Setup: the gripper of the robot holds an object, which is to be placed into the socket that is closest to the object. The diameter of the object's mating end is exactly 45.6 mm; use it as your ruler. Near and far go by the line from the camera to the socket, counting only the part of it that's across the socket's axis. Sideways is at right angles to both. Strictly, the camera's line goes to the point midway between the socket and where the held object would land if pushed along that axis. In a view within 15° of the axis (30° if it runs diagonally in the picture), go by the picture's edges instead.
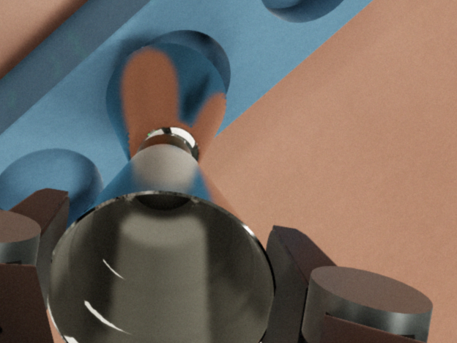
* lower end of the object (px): (165, 101)
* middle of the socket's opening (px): (176, 84)
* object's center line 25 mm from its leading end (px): (165, 125)
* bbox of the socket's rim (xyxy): [120, 29, 230, 135]
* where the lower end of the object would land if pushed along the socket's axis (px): (151, 81)
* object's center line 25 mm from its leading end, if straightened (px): (189, 134)

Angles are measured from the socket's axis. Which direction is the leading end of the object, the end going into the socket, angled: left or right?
right

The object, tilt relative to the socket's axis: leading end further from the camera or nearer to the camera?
further

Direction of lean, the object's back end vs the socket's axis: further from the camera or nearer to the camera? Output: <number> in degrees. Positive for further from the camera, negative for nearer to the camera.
-19

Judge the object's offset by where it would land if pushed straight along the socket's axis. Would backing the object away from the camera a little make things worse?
No

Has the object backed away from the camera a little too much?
No
